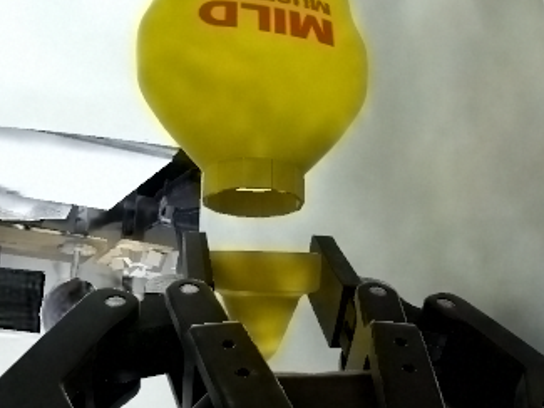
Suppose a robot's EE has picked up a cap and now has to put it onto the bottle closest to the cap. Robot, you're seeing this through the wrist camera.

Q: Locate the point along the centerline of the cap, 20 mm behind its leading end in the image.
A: (260,314)

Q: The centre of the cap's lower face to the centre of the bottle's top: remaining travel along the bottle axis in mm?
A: 14.0 mm

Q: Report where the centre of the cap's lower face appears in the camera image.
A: (261,252)

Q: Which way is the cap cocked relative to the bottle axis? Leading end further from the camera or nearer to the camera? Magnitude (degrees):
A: 11° nearer

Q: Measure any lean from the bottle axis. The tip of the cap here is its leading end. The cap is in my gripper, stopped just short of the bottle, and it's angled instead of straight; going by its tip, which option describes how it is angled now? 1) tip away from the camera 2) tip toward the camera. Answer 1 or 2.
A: 2

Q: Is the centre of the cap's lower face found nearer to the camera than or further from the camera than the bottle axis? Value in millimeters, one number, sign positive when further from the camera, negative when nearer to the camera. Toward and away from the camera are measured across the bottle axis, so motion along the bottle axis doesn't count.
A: +7.3

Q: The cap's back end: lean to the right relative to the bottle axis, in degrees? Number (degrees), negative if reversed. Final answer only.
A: 0

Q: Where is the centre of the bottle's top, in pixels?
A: (252,203)

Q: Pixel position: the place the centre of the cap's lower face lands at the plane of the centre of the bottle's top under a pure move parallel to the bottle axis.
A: (262,210)

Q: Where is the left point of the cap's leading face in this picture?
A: (202,250)

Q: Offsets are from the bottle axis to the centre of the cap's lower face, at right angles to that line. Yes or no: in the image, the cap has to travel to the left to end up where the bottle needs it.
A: Yes

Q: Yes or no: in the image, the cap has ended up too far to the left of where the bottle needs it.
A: No
